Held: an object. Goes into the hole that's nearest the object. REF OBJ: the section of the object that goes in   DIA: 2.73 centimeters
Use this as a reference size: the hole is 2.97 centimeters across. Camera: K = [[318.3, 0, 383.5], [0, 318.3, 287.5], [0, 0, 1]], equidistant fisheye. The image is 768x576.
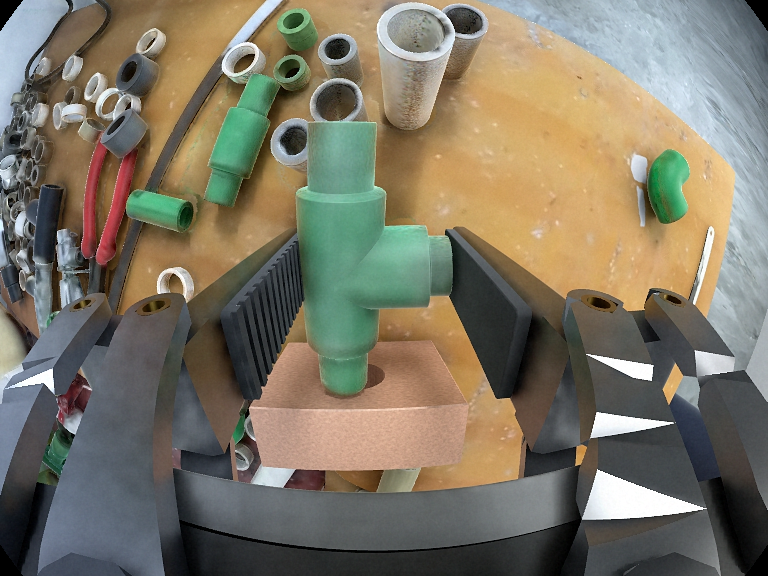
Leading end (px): [343, 379]
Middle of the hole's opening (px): [353, 375]
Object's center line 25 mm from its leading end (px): [341, 334]
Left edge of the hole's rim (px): [322, 376]
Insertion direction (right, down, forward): [0.00, 0.98, 0.19]
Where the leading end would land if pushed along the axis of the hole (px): [344, 390]
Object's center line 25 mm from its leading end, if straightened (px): [341, 324]

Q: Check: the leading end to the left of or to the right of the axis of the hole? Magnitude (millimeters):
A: Left, 4.6 mm

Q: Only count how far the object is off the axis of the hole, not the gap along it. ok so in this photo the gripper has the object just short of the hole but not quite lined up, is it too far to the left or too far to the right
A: too far to the left

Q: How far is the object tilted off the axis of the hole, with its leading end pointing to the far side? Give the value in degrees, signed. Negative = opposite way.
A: 20

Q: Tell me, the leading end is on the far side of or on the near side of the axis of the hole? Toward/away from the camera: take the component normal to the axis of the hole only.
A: Near side

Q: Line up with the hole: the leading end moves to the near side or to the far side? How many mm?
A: Far side, 14.9 mm
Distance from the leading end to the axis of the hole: 15.6 mm
